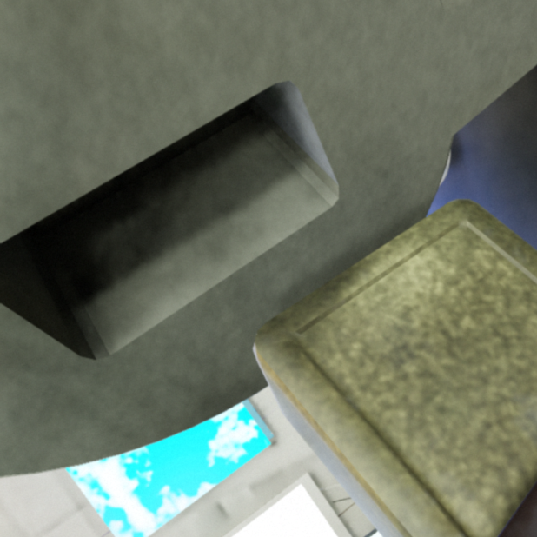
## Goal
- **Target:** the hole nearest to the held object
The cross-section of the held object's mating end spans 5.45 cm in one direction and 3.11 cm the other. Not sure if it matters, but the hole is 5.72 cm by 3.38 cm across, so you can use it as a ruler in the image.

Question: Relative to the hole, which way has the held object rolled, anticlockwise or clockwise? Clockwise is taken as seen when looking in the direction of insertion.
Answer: clockwise

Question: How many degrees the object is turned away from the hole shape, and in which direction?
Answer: 8° clockwise

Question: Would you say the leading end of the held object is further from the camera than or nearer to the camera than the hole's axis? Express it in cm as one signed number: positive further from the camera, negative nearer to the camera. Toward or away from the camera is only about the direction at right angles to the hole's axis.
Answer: 2.79

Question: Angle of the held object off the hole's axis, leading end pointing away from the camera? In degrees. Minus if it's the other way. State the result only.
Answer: -4

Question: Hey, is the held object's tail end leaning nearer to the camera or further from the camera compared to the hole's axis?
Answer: further

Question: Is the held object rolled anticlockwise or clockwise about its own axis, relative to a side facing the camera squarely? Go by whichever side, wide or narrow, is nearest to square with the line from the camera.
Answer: clockwise

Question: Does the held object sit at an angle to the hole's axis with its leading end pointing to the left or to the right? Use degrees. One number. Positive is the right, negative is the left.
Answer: -1
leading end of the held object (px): (368, 293)
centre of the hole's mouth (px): (188, 227)
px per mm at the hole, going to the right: 5.9
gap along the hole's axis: 1.71 cm
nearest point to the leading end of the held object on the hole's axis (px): (233, 289)
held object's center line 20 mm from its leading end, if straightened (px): (428, 360)
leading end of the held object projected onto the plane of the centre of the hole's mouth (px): (325, 244)
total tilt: 4°
